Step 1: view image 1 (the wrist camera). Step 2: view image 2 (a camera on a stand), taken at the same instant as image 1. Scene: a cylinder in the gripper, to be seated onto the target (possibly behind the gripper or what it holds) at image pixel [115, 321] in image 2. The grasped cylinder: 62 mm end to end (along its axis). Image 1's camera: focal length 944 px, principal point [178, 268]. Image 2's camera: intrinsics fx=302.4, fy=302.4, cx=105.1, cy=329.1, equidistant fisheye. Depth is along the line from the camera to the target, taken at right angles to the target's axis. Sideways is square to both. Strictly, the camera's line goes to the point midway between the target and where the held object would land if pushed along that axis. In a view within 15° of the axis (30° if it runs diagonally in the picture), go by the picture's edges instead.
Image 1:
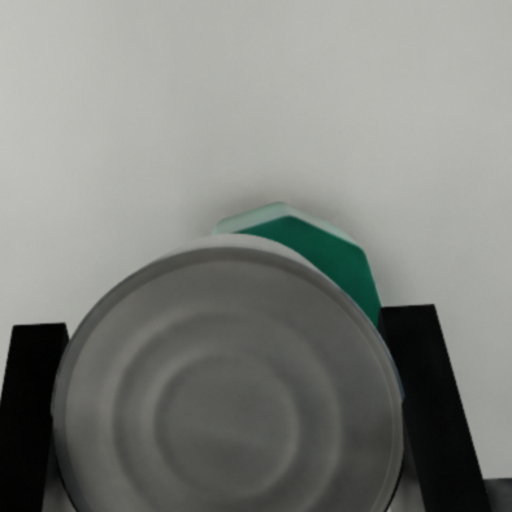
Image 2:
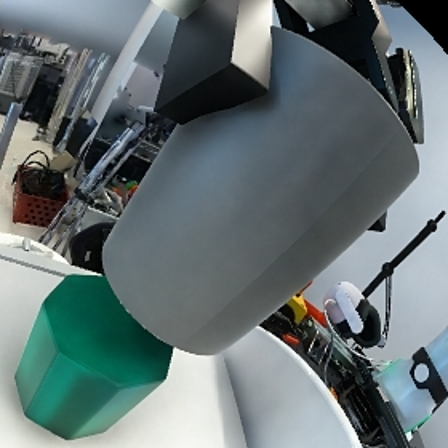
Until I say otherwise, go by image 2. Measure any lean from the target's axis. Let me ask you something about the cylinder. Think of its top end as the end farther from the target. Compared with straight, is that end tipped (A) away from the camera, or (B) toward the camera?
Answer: B
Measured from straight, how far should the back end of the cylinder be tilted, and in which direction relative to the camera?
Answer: 3°, away from the camera
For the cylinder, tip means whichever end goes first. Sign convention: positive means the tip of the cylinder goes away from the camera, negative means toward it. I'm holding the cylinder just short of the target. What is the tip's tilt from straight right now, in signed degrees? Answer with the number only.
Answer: 3
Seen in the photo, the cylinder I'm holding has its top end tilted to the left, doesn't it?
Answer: No
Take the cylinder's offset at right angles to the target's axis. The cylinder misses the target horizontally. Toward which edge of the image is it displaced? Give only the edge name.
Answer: right
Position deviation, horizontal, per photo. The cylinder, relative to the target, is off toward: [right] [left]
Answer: Right
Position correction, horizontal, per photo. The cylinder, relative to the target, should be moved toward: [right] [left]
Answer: Left
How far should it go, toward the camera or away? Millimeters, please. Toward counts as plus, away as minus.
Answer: +8.1 mm
